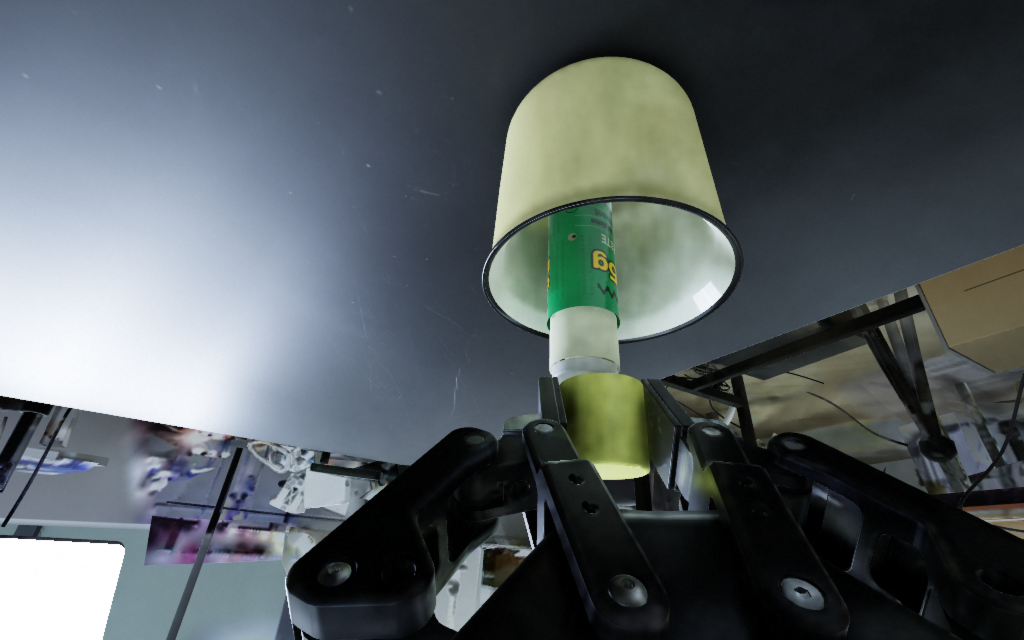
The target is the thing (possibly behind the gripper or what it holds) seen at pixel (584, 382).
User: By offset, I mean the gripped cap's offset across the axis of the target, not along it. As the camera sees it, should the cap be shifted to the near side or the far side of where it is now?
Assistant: the far side

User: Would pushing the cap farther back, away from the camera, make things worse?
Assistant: No

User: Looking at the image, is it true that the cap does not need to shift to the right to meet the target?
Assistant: Yes
